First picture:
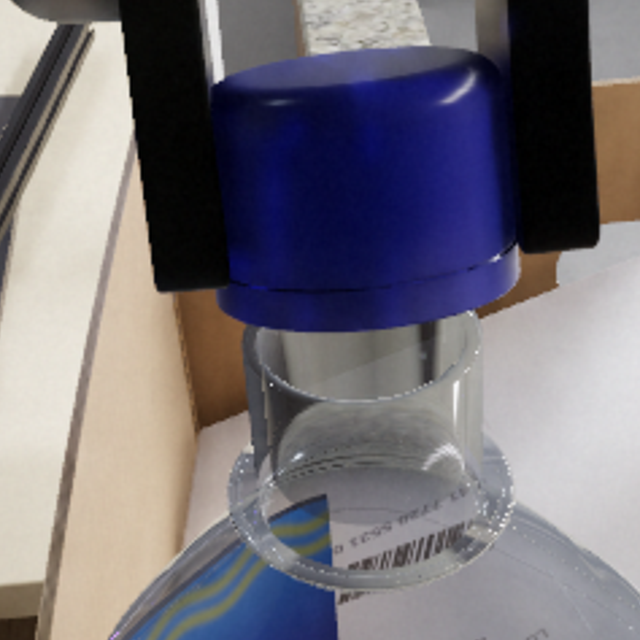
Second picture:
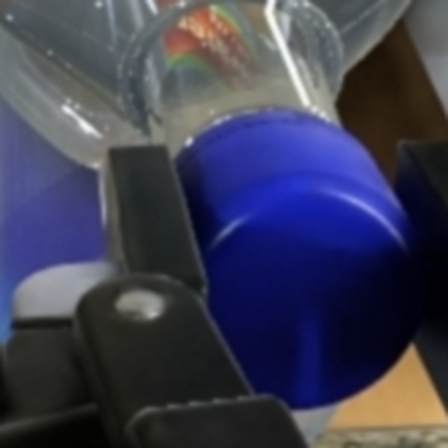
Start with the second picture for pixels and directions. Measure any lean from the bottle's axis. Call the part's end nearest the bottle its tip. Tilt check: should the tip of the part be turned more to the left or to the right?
right
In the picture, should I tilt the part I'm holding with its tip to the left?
No
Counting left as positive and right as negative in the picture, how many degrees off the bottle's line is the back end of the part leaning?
-4°
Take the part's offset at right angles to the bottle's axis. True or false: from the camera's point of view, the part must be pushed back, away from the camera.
False
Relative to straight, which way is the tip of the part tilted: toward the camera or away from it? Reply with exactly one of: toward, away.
away
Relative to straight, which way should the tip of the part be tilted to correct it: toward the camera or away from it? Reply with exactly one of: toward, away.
toward
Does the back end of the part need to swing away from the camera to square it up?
Yes
